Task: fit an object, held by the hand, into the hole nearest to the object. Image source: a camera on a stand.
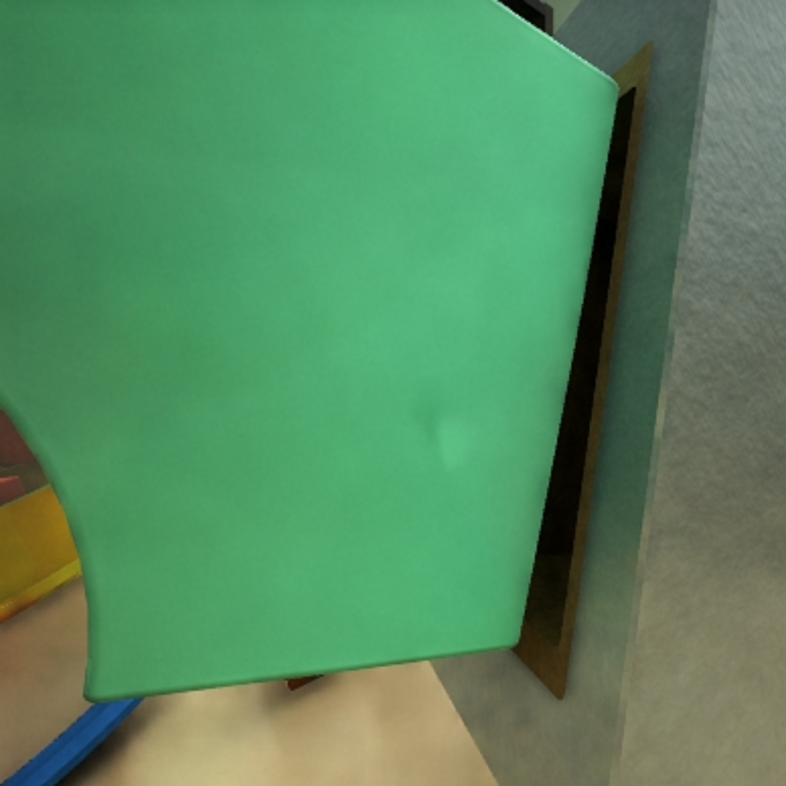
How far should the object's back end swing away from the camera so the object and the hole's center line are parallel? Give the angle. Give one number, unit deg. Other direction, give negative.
-4

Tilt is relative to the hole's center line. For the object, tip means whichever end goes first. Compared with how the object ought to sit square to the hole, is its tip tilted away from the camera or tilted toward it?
Toward it

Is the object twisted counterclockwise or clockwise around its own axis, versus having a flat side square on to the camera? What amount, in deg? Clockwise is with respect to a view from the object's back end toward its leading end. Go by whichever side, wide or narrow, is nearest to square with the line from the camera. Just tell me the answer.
7° counterclockwise

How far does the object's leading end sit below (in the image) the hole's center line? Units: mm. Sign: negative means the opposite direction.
0.2

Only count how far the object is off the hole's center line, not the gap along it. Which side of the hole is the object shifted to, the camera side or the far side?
The camera side, 2.0 mm.
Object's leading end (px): [527, 360]
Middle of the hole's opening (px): [535, 361]
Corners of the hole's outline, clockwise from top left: [521, 180], [638, 80], [558, 653], [461, 562]
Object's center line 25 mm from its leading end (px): [343, 317]
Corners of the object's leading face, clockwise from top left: [623, 82], [524, 650], [458, 558], [529, 180]
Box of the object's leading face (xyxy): [458, 82, 623, 650]
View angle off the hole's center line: 66°
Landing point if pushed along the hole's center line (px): [540, 363]
